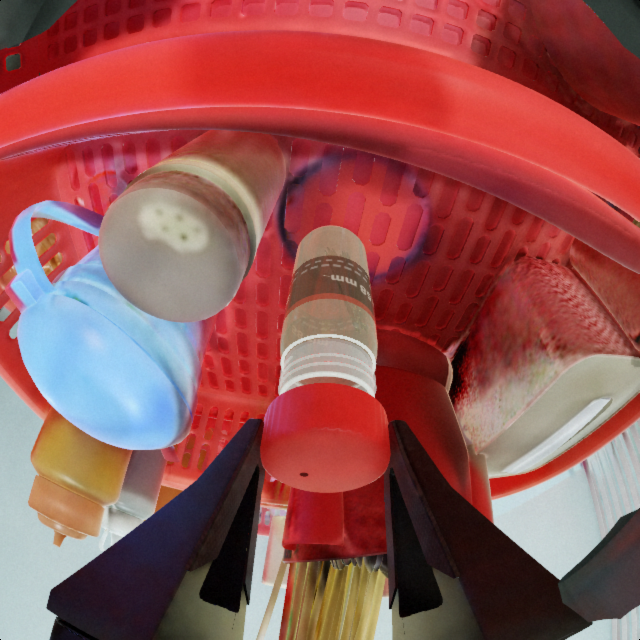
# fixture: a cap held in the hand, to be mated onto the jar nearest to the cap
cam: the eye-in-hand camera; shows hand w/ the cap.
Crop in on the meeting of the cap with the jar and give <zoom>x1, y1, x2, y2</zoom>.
<zoom>240, 310, 420, 490</zoom>
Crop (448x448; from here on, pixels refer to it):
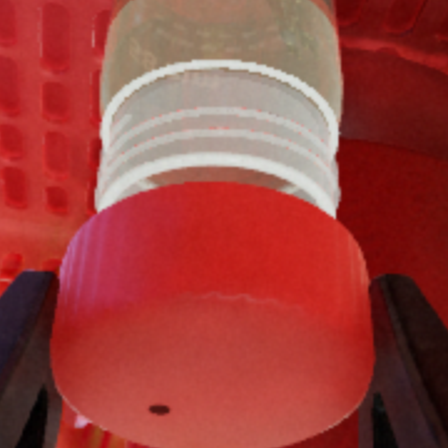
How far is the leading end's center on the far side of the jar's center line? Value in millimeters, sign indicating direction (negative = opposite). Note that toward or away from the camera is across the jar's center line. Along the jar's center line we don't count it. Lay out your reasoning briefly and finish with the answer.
Leading end at x=214, y=288, jar at x=216, y=229
Gap along the axis ≈ 8.4 mm
Pushed straight on, it lands at x=215, y=237
Its miss has a component of 8.1 px away from the camera
Scale that way ≈ 3.49 px/mm
Offset = 8.1 / 3.49 = 2.3 mm
=> +2.3
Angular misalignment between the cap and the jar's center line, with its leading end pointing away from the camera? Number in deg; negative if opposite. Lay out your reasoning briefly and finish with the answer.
If it were straight, the cap would be seen about 63° from end-on
It's seen about 52° from end-on
Its tail end leans 63 - 52 = 11° toward the camera, so its leading end points away from the camera
=> +11
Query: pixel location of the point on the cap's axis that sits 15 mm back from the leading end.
x=211, y=378
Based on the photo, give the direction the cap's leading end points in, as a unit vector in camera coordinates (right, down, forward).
[0.03, -0.54, 0.84]
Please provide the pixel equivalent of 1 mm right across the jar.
7.0
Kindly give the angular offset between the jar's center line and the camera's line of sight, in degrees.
59 degrees
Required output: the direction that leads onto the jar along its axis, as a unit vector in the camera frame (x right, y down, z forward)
[0.04, -0.69, 0.72]
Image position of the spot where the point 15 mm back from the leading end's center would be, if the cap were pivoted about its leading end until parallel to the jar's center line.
x=210, y=388
